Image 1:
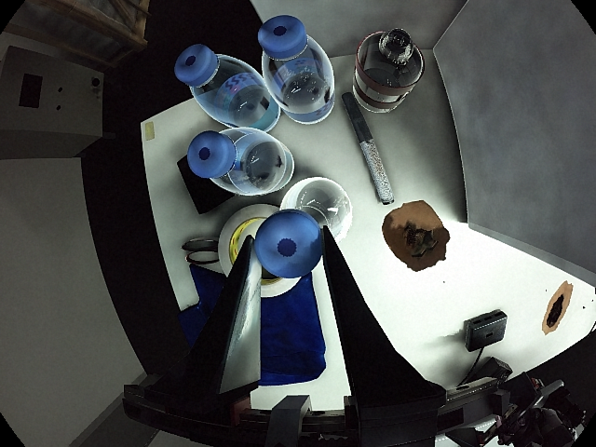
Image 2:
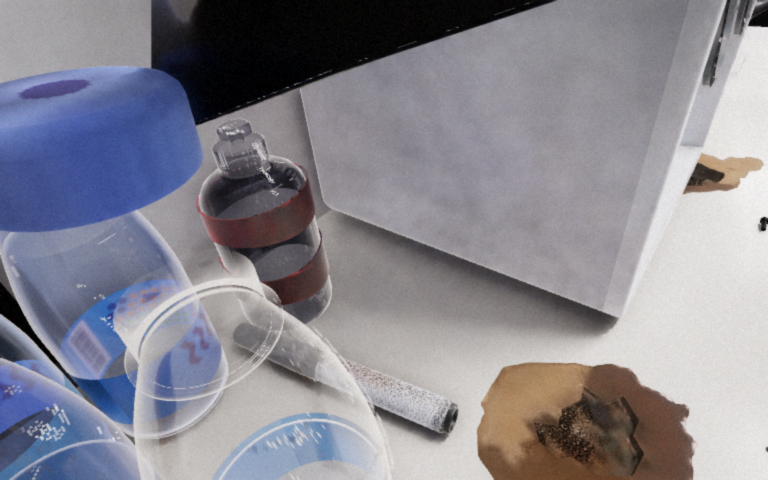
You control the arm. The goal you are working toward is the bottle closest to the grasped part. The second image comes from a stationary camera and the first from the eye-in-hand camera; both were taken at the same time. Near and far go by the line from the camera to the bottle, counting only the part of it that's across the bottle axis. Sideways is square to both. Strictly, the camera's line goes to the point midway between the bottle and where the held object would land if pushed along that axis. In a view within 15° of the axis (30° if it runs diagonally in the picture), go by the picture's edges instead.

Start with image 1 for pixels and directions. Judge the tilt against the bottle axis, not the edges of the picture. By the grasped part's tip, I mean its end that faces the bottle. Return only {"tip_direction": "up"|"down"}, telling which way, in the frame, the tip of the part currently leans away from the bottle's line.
{"tip_direction": "up"}

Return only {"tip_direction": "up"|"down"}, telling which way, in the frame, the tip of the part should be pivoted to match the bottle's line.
{"tip_direction": "down"}

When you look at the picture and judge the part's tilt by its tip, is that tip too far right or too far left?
The tip is too far left.

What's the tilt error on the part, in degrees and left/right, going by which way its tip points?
4° left
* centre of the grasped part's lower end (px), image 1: (290, 240)
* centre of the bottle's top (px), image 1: (308, 225)
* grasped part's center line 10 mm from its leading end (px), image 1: (288, 246)
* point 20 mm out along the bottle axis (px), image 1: (303, 232)
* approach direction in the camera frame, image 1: [0.16, -0.17, 0.97]
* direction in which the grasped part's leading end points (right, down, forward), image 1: [0.10, -0.20, 0.97]
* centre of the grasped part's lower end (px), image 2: (97, 175)
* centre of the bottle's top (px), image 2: (205, 328)
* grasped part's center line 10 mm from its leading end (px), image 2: (67, 111)
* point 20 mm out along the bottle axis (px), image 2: (168, 255)
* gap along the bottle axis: 38.5 mm
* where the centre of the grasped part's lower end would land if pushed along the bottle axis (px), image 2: (189, 340)
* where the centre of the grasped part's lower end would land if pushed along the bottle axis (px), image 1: (302, 226)

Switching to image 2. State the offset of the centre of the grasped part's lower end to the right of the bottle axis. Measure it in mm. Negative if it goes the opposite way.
-3.8

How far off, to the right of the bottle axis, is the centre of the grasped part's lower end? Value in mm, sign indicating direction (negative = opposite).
-3.8

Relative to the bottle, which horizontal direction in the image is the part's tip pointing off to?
Left

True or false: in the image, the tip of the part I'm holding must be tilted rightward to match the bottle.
True
